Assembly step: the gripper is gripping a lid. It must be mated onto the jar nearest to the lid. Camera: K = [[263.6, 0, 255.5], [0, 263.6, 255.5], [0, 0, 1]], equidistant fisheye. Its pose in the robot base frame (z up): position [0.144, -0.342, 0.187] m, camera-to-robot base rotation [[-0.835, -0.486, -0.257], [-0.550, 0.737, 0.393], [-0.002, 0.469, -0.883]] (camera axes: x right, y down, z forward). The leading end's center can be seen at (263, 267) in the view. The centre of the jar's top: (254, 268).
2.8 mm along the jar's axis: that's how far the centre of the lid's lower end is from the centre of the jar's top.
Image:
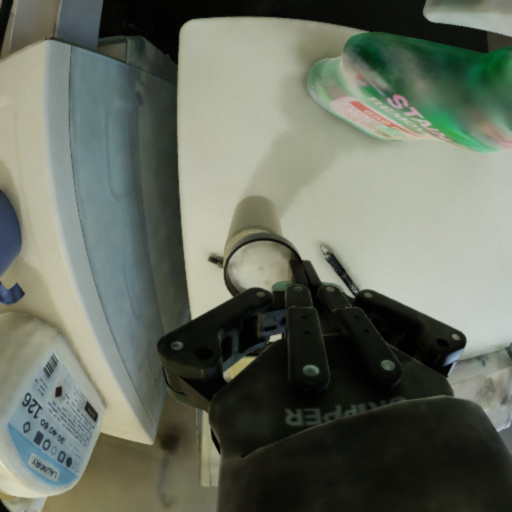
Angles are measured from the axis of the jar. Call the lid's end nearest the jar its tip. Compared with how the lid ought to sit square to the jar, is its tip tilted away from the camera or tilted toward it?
Away from the camera
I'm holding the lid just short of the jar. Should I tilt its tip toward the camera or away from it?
Toward the camera.
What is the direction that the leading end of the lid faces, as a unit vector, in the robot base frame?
[-0.06, 0.08, -0.99]
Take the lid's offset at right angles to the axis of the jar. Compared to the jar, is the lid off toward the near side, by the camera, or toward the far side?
Toward the near side, 1.7 mm.
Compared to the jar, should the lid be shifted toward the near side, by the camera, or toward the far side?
Toward the far side, 1.7 mm.
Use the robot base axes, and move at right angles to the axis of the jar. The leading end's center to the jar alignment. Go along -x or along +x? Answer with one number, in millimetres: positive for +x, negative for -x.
+4.1
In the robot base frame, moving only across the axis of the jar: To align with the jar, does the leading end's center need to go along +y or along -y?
+y
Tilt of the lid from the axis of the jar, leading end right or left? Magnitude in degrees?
0.0 degrees
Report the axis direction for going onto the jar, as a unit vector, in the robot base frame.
[0.00, 0.00, -1.00]
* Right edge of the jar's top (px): (286, 267)
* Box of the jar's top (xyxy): [223, 239, 286, 293]
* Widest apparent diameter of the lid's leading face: 76 px
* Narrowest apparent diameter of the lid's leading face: 67 px
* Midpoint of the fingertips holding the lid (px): (298, 273)
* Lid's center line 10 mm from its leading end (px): (264, 274)
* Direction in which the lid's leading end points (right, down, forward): [0.00, -0.38, 0.93]
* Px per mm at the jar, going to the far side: 1.3
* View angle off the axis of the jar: 30.6 degrees
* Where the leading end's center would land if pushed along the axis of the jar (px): (263, 265)
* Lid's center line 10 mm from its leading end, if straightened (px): (264, 275)
